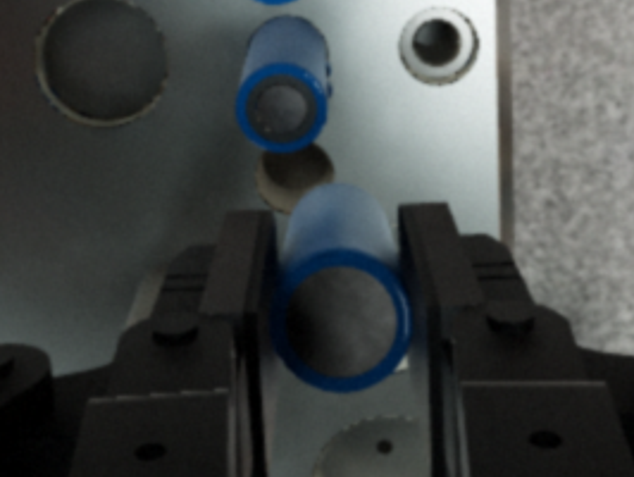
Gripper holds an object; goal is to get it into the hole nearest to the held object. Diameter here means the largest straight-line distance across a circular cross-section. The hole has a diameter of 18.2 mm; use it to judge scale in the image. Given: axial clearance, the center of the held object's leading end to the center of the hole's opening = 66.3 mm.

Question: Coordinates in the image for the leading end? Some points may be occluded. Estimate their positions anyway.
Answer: (338,232)
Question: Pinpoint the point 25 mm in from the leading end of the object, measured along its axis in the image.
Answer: (339,259)
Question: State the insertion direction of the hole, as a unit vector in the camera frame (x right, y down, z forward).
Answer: [0.02, -0.20, 0.98]
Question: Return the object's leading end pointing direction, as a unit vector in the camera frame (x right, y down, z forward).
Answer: [0.05, 0.00, 1.00]
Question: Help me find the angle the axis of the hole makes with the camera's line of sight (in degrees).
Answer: 18
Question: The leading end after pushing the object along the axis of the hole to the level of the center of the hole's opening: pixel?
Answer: (330,130)
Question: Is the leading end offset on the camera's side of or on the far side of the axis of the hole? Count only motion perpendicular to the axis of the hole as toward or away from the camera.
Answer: camera's side
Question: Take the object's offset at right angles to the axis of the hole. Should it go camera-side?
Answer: No.
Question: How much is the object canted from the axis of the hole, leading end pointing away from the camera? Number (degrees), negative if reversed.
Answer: 11
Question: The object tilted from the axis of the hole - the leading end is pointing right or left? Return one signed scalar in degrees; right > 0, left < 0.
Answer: 1
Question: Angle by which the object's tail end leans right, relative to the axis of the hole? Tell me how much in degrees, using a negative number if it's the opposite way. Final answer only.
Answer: -1
